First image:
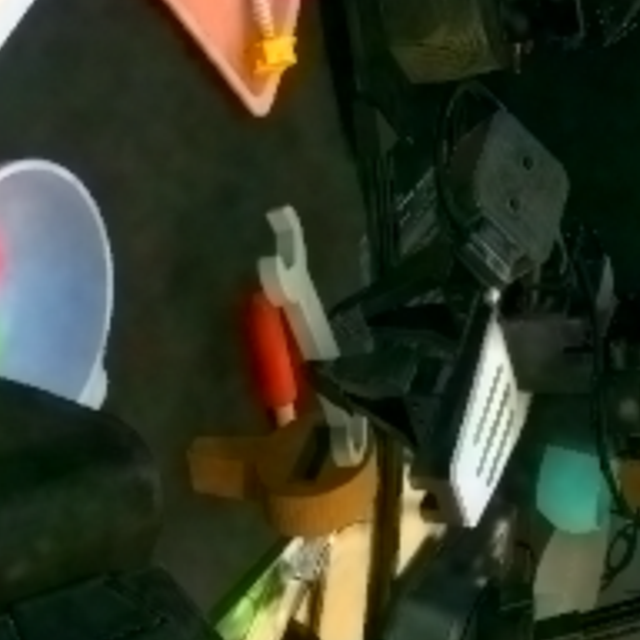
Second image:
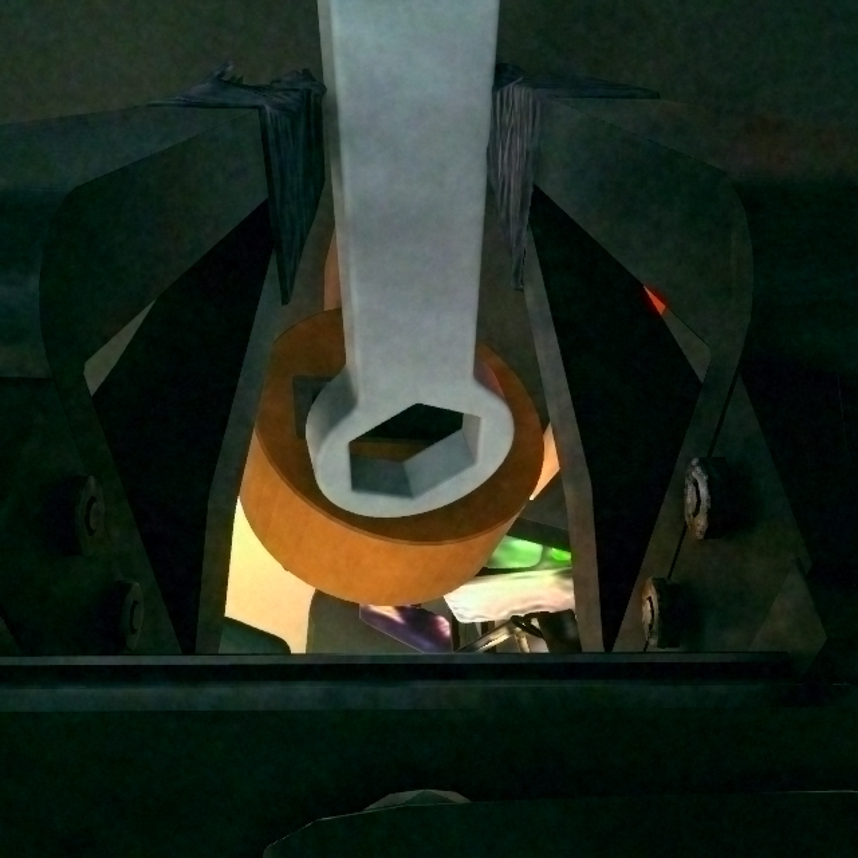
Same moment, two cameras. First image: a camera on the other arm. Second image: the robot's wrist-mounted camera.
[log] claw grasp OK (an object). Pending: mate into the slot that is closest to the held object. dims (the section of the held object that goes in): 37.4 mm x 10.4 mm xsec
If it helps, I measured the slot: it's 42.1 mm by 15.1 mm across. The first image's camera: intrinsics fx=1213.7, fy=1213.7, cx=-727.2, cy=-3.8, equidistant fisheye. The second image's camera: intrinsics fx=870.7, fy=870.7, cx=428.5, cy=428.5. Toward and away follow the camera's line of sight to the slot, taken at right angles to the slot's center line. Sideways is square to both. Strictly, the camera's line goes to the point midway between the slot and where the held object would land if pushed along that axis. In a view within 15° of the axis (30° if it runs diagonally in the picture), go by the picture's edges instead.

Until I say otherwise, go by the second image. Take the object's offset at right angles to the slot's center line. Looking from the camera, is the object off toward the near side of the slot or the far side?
Near side
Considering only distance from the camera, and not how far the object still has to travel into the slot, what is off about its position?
It is too close to the camera
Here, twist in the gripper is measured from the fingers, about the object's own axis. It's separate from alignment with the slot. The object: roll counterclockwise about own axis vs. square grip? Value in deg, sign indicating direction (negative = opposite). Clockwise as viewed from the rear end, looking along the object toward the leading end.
14.7
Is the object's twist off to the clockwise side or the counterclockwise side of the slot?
counterclockwise
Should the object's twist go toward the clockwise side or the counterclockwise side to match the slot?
clockwise
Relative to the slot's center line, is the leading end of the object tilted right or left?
Right
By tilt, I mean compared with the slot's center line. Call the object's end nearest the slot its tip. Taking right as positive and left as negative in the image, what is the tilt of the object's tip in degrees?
15.4°
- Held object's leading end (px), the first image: (356, 448)
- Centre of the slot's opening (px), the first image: (314, 452)
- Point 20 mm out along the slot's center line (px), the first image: (311, 422)
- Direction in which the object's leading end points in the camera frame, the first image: [0.67, 0.74, 0.07]
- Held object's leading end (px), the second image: (411, 495)
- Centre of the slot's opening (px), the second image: (403, 412)
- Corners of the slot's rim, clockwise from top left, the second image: (310, 380), (483, 392), (495, 443), (315, 434)
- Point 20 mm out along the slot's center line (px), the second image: (427, 354)
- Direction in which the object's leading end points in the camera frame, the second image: [0.00, 0.64, 0.76]
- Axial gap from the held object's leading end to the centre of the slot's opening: 7 mm
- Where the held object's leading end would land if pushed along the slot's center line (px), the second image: (402, 513)
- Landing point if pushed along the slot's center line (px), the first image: (357, 459)
